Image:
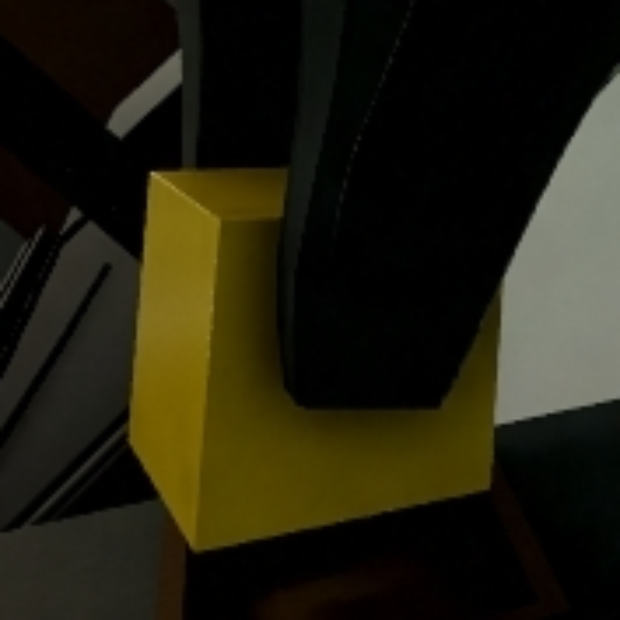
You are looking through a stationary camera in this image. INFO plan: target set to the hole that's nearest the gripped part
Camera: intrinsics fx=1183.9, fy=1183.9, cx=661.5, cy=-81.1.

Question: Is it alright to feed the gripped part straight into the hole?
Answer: No. Swing the gripped part's back end 8 degrees to the left and 3 degrees toward the viewer, pivoting on its leading end. Twist it 14 degrees clockwise, as seen from its back end. Shift the gripped part 5.5 mm to the right and 3.4 mm toward the viewer. Then slide it straight in.
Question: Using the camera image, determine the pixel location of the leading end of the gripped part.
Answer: (304, 465)
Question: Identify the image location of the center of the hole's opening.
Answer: (350, 559)
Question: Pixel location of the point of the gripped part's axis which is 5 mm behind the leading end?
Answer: (306, 430)
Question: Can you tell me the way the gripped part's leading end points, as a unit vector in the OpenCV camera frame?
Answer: [-0.06, 1.00, -0.06]
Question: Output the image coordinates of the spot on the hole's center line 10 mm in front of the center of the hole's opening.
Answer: (345, 490)
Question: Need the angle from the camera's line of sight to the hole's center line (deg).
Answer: 62 degrees
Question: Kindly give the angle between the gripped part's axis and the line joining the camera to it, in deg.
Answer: 69 degrees
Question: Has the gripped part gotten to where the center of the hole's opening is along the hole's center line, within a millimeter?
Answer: No
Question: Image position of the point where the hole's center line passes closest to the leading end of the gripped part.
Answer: (344, 468)
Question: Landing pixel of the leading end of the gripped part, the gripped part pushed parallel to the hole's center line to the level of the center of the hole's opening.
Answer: (310, 555)
